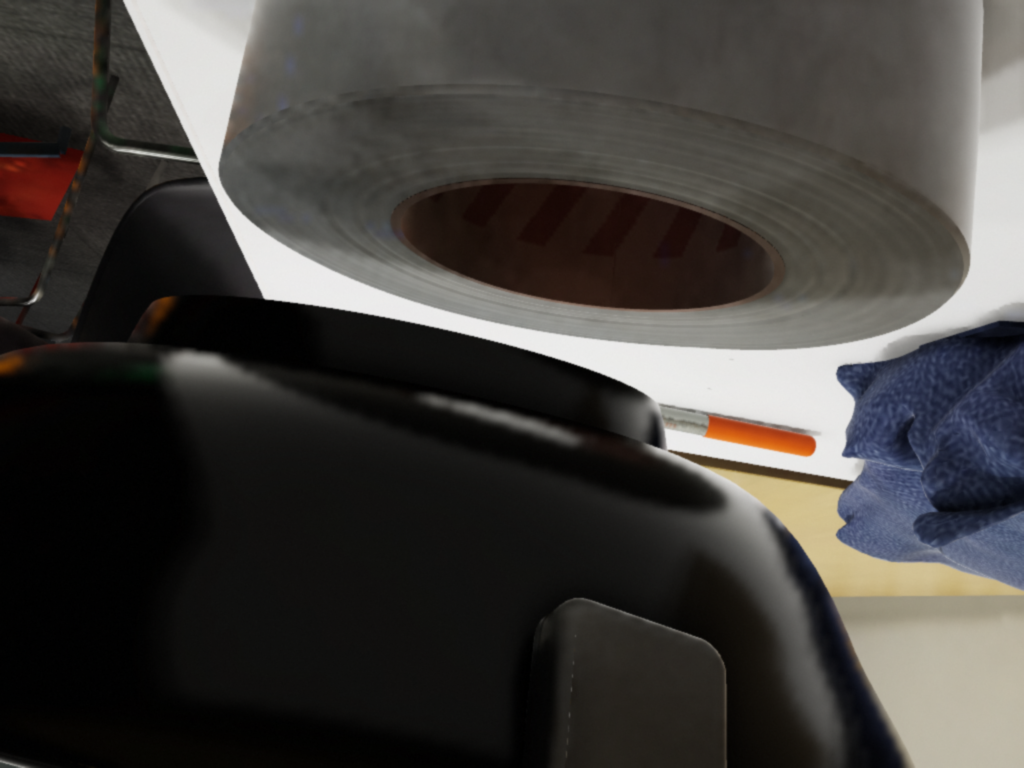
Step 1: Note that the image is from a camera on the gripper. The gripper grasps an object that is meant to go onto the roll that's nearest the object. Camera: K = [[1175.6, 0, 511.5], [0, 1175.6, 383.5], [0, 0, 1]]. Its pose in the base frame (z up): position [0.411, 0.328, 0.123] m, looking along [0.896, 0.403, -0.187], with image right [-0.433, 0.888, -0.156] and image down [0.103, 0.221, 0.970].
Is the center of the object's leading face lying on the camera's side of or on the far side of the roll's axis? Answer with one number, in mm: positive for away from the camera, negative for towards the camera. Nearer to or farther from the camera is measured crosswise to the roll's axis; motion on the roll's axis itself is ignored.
-11.1
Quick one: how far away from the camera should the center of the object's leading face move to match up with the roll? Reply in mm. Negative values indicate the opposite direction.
11.1
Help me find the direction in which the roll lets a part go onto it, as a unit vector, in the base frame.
[0.00, 0.00, -1.00]
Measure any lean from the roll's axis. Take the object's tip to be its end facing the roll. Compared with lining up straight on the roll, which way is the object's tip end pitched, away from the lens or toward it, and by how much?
Toward the lens, 2°
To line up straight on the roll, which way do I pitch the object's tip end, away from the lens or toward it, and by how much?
Away from the lens, 2°
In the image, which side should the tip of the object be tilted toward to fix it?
Left
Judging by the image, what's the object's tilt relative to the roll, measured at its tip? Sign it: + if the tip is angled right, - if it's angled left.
2°
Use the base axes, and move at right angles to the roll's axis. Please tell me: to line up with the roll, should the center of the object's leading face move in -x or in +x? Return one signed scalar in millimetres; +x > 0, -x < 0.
-1.6
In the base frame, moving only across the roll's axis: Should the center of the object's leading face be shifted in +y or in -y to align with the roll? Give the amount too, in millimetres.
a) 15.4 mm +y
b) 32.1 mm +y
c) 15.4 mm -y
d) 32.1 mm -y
b
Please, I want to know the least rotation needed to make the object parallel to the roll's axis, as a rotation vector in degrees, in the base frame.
[-1, -3, 0]
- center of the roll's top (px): (582, 256)
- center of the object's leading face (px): (407, 366)
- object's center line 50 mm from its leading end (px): (352, 633)
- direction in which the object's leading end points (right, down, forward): [0.19, -0.97, 0.15]
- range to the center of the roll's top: 24.0 cm
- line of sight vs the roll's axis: 73°
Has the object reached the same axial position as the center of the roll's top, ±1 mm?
no
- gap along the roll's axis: 30.5 mm
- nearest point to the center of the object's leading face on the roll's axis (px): (560, 402)
